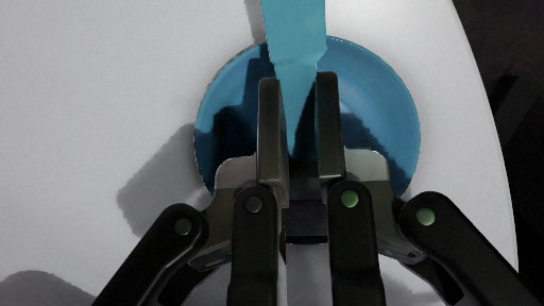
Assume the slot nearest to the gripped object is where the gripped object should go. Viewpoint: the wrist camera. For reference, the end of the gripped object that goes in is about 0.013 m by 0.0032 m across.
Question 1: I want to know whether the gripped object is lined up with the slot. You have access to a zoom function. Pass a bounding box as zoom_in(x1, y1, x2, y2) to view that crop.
zoom_in(250, 50, 410, 210)
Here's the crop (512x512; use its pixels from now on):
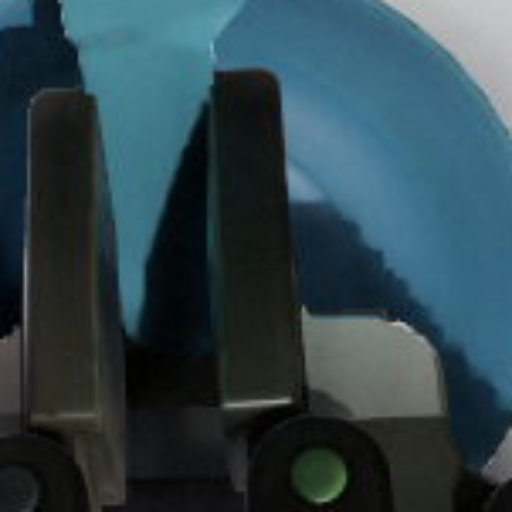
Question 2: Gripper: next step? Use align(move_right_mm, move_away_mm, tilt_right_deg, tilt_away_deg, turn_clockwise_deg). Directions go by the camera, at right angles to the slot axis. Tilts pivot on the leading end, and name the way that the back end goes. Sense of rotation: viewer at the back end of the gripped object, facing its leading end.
align(-0.5, -3.2, 0, 4, -1)
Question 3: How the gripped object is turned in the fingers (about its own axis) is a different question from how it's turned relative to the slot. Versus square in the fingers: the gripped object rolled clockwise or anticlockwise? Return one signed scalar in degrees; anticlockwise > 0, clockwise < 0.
-3
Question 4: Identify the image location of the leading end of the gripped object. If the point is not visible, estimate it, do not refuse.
(181, 348)
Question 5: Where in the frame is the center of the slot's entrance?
(181, 377)
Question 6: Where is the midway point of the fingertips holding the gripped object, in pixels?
(164, 136)
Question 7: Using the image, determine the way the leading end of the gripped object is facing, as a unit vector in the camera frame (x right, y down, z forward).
[0.13, 0.55, 0.82]
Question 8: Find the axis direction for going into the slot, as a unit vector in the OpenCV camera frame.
[0.14, 0.61, 0.78]
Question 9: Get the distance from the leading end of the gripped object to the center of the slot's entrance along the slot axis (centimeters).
0.19 cm
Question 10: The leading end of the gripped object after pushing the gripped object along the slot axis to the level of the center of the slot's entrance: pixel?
(182, 357)
